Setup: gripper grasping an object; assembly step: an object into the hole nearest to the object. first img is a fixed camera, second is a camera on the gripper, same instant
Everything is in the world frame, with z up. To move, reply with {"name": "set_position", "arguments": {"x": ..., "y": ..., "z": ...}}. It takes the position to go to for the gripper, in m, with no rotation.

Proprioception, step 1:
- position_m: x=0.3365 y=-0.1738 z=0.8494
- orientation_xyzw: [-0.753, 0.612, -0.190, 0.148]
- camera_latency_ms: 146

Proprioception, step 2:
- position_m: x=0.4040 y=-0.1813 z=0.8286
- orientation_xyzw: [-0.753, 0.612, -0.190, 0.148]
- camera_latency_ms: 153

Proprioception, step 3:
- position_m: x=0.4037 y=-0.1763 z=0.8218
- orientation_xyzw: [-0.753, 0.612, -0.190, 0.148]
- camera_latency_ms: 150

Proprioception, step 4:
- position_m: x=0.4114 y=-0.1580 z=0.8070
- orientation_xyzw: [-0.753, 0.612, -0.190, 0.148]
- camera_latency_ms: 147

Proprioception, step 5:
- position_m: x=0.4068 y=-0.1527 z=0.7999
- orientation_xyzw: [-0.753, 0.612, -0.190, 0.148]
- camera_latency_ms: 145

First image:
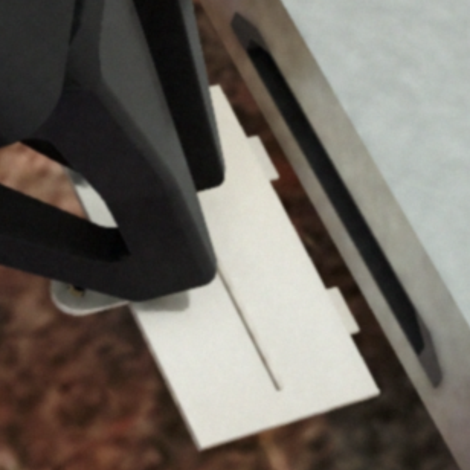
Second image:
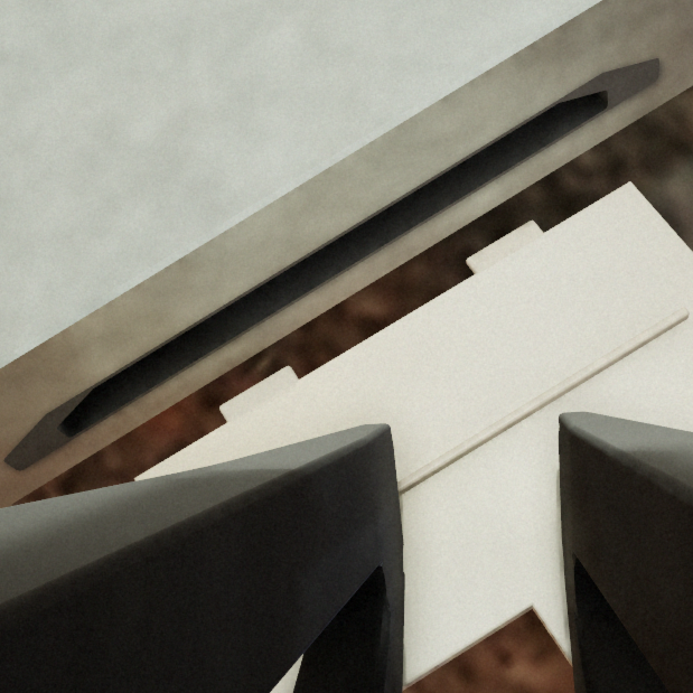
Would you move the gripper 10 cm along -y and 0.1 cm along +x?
{"name": "set_position", "arguments": {"x": 0.4078, "y": -0.2527, "z": 0.7999}}
